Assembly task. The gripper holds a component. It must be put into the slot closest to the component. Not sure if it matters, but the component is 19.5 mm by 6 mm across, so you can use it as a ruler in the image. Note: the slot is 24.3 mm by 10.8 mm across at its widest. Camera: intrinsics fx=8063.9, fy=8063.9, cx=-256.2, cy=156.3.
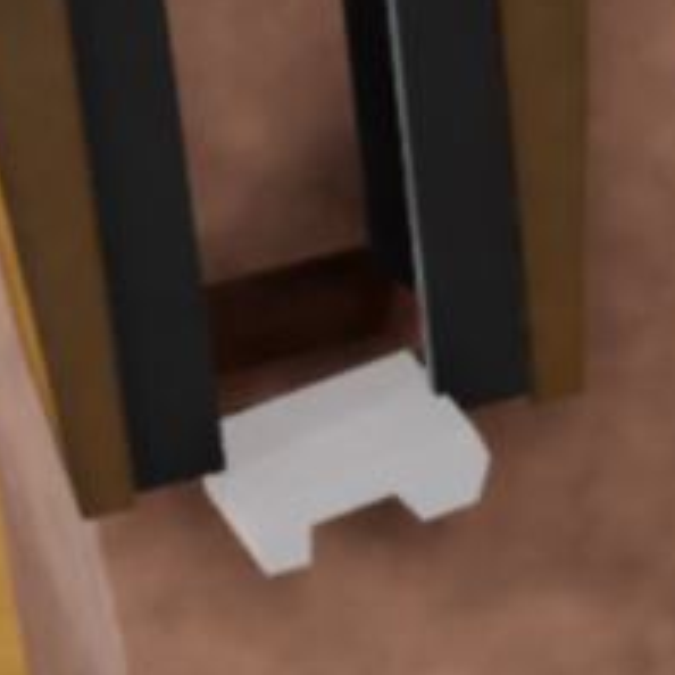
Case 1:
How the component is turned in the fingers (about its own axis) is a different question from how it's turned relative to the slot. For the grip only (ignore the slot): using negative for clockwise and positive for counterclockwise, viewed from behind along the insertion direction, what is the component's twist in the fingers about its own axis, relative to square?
6°

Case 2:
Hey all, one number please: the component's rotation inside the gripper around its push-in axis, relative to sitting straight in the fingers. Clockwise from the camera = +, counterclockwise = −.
-6°

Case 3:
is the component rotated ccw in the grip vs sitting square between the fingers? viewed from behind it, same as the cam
yes

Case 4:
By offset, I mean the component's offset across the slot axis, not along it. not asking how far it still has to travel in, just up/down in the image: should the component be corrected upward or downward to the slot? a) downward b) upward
b

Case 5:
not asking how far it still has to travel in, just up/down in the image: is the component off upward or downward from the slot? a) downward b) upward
a

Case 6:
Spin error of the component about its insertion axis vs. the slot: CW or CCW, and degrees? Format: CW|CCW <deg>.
CCW 7

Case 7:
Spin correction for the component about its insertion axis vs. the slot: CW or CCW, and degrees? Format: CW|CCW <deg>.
CW 7

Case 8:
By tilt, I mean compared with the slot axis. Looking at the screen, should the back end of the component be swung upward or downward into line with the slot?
upward

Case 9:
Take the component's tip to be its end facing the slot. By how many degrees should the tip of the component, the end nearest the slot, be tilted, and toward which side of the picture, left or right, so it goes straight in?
2° to the right

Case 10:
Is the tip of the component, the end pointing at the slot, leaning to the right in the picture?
No
